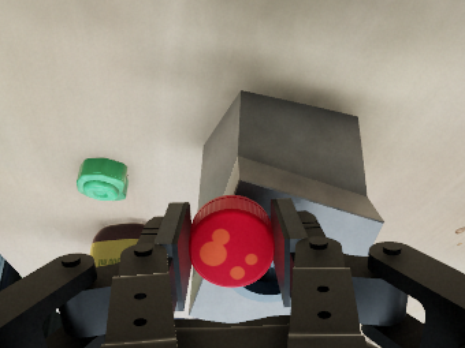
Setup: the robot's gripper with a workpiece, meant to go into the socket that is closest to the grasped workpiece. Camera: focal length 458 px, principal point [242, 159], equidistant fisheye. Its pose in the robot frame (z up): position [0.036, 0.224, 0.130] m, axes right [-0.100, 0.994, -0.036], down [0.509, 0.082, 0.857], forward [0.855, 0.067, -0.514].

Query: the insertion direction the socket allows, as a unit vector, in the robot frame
[0.64, 0.00, -0.77]

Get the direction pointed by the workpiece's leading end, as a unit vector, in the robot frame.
[0.73, 0.01, -0.68]

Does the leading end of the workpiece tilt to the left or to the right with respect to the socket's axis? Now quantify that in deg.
0.7 deg left

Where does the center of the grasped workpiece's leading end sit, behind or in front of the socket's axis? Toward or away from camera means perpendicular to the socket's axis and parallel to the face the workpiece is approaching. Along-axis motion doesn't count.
in front

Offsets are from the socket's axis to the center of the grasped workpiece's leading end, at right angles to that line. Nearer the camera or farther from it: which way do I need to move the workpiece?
Farther from it.

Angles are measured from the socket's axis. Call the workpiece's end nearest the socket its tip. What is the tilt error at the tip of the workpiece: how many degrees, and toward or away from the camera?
7.1° away from the camera

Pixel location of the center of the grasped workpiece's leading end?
[231, 233]

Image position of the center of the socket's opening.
[272, 261]

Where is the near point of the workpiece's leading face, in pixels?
[226, 194]

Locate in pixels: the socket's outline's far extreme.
[275, 294]

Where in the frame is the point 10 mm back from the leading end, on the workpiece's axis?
[231, 244]

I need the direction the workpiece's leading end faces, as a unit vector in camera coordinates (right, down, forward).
[-0.04, -0.21, 0.98]

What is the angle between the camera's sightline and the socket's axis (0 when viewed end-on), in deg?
32.7

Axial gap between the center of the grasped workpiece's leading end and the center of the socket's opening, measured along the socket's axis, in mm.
5 mm

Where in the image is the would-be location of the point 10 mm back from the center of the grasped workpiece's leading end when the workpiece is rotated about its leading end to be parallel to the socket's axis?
[232, 247]

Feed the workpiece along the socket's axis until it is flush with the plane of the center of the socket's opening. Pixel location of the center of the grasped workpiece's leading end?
[231, 227]

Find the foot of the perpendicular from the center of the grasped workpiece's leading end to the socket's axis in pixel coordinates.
[273, 268]
